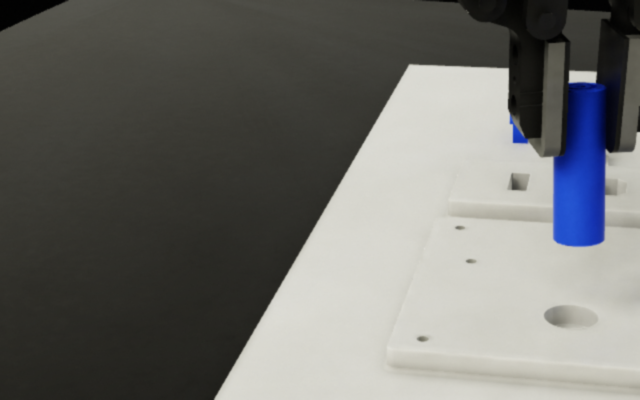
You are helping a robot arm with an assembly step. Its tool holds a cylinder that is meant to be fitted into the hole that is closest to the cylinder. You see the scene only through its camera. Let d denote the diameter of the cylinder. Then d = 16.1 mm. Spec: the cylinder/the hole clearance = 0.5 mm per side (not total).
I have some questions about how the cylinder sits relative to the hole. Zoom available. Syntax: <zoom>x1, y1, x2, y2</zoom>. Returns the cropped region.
<zoom>310, 20, 640, 350</zoom>
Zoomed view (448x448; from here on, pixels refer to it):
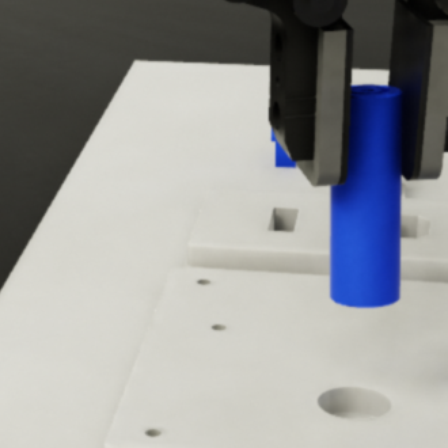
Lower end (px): [364, 298]
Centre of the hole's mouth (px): [354, 402]
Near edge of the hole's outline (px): [353, 418]
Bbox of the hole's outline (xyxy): [318, 386, 391, 418]
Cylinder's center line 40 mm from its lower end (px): [365, 130]
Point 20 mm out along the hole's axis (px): [358, 325]
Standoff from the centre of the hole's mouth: 26.3 mm
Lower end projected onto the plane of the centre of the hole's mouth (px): [360, 400]
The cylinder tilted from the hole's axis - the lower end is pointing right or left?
Right
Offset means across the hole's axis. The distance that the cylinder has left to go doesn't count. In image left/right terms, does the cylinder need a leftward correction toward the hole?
Yes
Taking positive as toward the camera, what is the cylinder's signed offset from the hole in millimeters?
-1.4 mm
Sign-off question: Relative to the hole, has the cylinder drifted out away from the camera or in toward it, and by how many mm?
Out away from the camera, 1.4 mm
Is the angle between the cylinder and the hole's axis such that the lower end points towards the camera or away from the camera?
Towards
